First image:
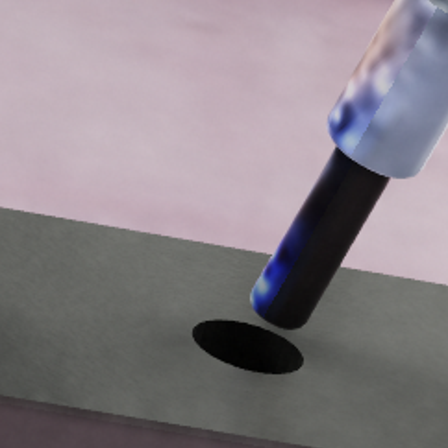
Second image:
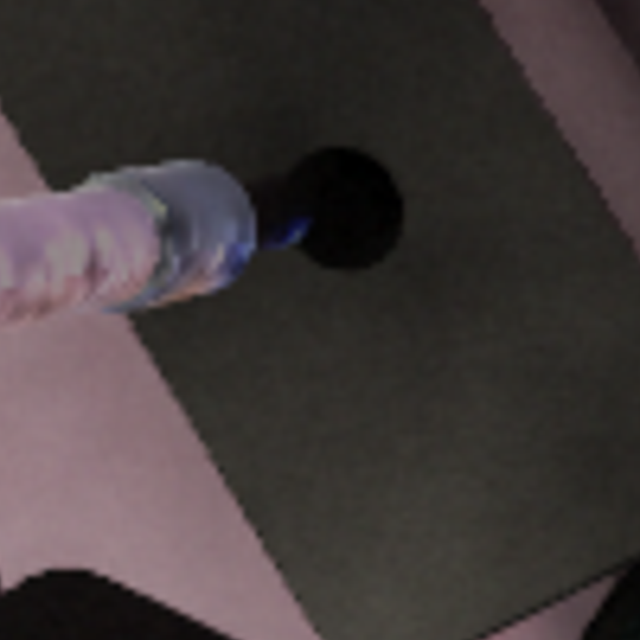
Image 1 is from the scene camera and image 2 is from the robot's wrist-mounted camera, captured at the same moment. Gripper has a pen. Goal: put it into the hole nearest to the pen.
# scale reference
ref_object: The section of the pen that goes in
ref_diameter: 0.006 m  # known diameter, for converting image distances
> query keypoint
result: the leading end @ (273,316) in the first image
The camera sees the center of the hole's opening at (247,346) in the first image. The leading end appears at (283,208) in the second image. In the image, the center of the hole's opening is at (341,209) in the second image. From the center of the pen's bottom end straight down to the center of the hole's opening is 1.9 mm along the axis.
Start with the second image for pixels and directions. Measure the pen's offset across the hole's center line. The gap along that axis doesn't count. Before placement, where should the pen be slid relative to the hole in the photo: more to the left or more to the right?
It should be slid more to the right.
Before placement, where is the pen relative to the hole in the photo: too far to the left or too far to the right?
It's too far to the left.
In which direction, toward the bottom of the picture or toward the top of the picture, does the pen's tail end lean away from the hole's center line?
Up
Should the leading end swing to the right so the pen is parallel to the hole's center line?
No
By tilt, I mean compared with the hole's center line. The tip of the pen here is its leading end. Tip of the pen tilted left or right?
Right
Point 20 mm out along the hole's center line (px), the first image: (304,157)
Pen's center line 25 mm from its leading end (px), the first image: (398,101)
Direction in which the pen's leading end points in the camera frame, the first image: [-0.47, 0.81, 0.36]
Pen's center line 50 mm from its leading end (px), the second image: (38,258)
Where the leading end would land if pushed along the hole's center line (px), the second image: (289,202)
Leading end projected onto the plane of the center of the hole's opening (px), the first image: (268,333)
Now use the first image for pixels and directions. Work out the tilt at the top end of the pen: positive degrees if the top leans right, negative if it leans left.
+13°
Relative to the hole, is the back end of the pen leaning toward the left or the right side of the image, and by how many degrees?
Toward the right side, 13 degrees
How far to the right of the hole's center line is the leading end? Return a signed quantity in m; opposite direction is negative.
0.001
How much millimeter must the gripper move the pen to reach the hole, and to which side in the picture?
1 mm to the left
